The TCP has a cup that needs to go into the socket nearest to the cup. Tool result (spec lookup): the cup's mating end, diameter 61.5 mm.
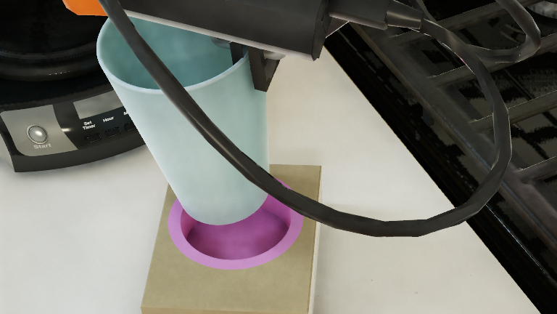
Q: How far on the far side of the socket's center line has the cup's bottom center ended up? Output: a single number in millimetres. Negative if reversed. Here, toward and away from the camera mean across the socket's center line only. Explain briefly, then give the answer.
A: Bottom at [225, 191], socket at [235, 217]
Gap along the axis ≈ 6.5 mm
Pushed straight in, it lands at [226, 198]
Its miss has a component of 20.1 px away from the camera
Scale that way ≈ 1.19 px/mm
Offset = 20.1 / 1.19 = 16.9 mm
So: 16.9
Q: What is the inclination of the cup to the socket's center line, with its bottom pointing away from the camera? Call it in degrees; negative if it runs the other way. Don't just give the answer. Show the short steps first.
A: Bottom at [225, 191]
50 mm back along its center line: [209, 135]
If it were straight, that would be at [218, 130]
The difference has a component of 3.2 px toward the camera
At about 1.17 px/mm, that's 3.2 / 1.17 = 2.7 mm
Its upper end leans asin(2.7 / 50) = 3° that way, so its bottom points away from the camera
So: 3
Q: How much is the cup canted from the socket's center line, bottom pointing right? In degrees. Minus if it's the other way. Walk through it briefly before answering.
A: Bottom at [225, 191]
50 mm back along its center line: [209, 135]
If it were straight, that would be at [218, 130]
The difference has a component of 10.2 px left
At about 1.74 px/mm, that's 10.2 / 1.74 = 5.9 mm
Its upper end leans asin(5.9 / 50) = 7° that way, so its bottom points right
So: 7
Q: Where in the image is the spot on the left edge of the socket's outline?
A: [180, 223]
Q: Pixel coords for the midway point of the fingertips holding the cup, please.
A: [258, 72]
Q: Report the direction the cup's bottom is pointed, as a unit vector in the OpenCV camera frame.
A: [0.15, 0.67, 0.73]
